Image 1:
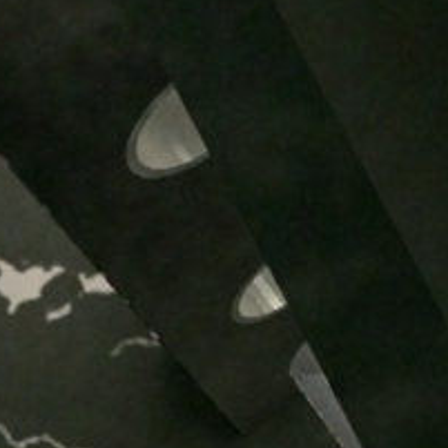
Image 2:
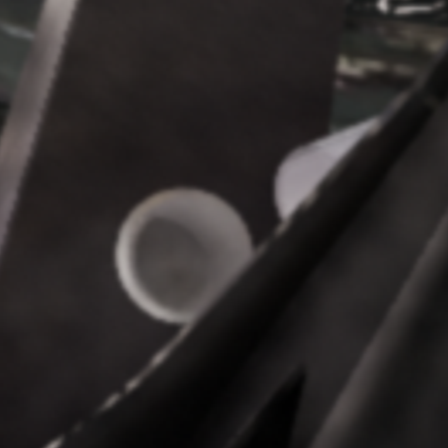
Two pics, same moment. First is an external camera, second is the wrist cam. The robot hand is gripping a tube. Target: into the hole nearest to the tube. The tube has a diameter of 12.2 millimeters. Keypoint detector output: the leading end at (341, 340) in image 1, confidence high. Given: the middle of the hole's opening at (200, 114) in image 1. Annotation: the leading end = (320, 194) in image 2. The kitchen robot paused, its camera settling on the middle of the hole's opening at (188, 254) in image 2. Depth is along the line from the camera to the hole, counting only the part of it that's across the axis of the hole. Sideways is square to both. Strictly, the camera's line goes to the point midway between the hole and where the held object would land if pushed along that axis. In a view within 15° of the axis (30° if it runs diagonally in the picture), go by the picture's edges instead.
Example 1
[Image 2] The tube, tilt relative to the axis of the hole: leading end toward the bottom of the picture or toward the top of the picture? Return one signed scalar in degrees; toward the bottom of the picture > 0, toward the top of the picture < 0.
-3
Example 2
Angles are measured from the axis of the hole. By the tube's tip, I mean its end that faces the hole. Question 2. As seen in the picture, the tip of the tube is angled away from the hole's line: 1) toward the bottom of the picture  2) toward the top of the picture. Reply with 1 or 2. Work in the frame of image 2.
2
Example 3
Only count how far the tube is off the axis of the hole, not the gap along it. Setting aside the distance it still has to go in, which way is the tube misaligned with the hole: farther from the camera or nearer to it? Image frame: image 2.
Farther
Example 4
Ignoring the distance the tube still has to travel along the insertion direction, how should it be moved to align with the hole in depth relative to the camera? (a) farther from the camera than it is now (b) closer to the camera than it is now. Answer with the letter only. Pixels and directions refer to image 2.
b
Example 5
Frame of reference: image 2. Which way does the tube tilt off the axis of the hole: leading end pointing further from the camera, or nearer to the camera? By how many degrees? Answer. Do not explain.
0°
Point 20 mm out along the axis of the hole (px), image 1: (314, 252)
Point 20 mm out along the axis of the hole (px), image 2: (259, 222)
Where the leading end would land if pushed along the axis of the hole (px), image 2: (214, 241)
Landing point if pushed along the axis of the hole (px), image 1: (181, 142)
